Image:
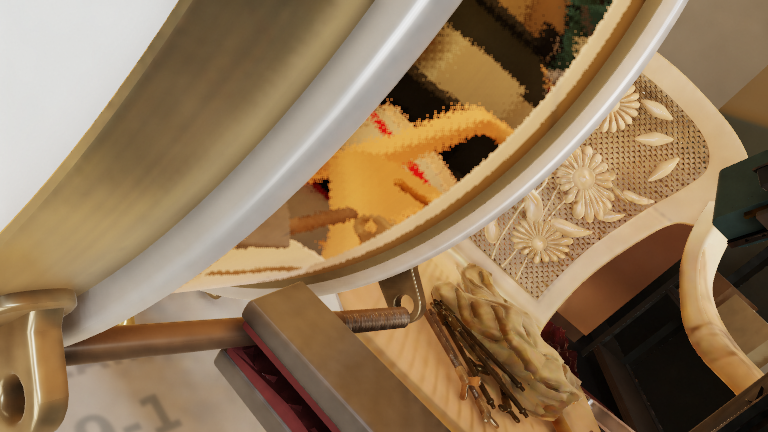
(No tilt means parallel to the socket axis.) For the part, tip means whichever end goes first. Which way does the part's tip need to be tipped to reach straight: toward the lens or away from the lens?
Away from the lens, by 13°.
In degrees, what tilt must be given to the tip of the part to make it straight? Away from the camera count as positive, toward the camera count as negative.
+13°
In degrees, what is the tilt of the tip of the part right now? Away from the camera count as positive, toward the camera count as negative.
-13°
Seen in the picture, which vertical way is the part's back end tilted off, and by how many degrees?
Up, 6°
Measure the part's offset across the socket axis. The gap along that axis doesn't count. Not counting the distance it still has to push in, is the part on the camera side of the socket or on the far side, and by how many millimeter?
On the camera side, 5.4 mm.
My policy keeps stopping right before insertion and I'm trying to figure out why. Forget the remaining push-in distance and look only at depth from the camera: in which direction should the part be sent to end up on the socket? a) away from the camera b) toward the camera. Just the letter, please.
a
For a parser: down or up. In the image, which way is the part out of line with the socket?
down
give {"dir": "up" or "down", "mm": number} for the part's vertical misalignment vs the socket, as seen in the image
{"dir": "down", "mm": 3.5}
